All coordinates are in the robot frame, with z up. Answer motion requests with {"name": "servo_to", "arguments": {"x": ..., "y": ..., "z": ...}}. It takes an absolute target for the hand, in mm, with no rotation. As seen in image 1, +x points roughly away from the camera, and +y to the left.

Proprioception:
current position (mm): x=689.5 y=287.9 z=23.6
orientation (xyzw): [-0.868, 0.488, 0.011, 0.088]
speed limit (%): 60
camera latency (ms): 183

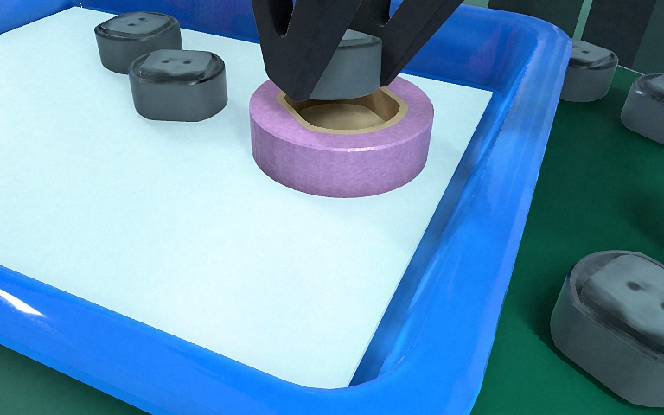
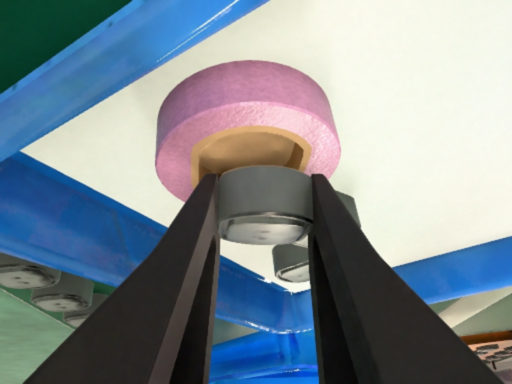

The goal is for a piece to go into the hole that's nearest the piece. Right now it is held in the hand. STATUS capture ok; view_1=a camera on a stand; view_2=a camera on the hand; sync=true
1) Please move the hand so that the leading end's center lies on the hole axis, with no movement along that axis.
{"name": "servo_to", "arguments": {"x": 689.3, "y": 283.6, "z": 23.6}}

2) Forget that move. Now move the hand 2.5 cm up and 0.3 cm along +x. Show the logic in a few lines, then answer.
Now at x=689.5 y=287.9 z=23.6
Move by x=3.0 y=0.0 z=25.0
x: 689.5 + 3.0 = 692.5
y: 287.9 + 0.0 = 287.9
z: 23.6 + 25.0 = 48.6
So: {"name": "servo_to", "arguments": {"x": 692.5, "y": 287.9, "z": 48.6}}
